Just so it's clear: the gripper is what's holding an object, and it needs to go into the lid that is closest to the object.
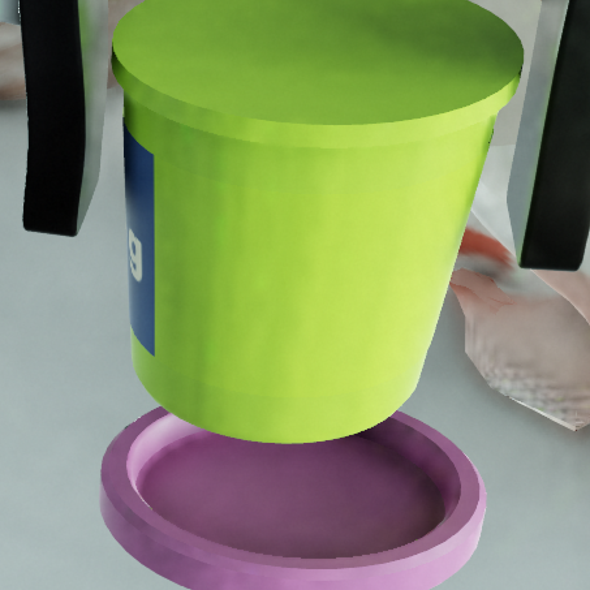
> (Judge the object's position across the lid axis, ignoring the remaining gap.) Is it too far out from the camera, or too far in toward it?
Too far out from the camera, 5 mm.
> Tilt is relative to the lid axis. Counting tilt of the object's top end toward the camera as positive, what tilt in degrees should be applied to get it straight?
-6°
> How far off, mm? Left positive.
3 mm
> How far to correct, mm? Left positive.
-3 mm
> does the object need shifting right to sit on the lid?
yes
